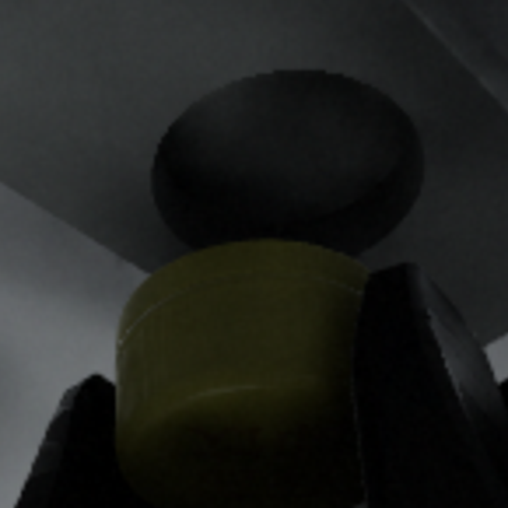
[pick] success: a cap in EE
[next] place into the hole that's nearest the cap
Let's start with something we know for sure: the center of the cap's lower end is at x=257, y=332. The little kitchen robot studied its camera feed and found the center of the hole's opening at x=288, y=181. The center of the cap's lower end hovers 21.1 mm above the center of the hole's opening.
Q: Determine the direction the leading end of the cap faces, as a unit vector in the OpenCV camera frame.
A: [-0.06, -0.73, 0.68]
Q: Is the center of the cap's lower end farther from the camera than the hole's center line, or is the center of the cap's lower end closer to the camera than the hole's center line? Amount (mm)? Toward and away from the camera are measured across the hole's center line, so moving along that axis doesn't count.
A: farther, 2.7 mm
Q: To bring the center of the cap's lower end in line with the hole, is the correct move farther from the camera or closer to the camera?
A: closer
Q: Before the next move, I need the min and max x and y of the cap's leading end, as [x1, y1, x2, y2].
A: [117, 238, 396, 408]
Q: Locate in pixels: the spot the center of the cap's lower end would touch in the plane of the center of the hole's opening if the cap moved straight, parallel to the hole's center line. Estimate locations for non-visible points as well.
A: x=247, y=201
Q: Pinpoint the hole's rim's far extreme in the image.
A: x=295, y=272
